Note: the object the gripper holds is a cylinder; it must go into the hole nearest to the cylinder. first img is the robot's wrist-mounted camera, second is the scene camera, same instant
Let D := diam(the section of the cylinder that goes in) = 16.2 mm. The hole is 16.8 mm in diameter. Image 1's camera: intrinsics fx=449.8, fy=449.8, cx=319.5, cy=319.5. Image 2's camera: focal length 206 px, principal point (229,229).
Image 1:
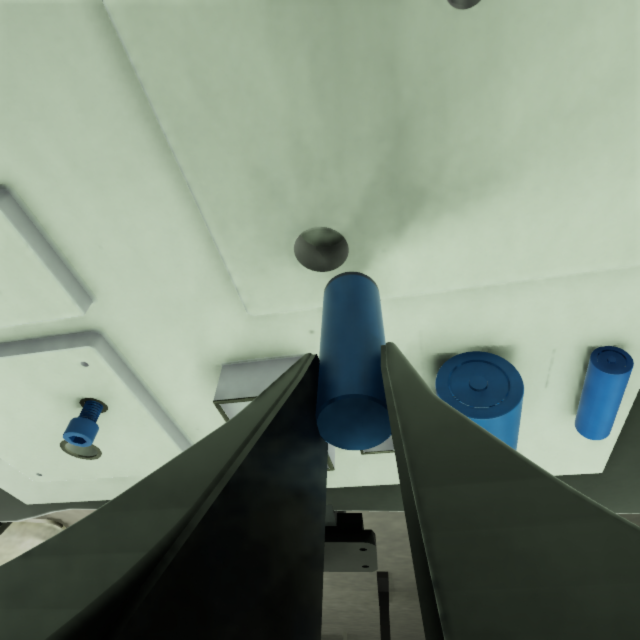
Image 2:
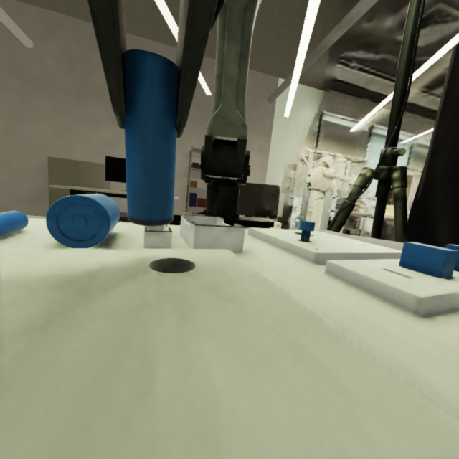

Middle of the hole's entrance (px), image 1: (321,250)
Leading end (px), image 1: (351,295)
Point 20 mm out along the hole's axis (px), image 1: (317,293)
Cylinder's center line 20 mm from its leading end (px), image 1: (352,336)
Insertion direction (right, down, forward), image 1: [0.05, -0.70, 0.71]
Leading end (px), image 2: (151,219)
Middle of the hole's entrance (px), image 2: (173,264)
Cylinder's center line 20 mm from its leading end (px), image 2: (151,164)
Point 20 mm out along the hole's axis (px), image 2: (176,212)
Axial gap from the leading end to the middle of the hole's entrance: 16.0 mm
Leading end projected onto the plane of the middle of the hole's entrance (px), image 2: (149,260)
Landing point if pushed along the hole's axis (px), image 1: (351,261)
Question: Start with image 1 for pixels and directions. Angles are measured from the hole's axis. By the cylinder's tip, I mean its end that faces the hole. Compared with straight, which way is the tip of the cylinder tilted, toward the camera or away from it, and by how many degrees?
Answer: Away from the camera, 10°
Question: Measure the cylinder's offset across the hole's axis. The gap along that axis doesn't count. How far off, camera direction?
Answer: 3.8 mm too far from the camera.
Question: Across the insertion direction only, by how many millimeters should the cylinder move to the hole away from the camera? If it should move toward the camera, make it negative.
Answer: -3.8 mm
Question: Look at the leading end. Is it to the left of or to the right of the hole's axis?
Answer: Right
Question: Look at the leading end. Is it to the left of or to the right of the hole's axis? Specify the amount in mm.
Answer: 9.5 mm right
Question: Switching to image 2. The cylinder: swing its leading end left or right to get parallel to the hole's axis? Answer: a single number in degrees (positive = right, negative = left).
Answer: -1
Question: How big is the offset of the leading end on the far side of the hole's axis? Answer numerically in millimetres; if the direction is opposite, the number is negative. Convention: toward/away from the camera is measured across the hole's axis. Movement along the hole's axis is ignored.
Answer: 5.2
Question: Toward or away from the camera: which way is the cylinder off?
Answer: Away from the camera
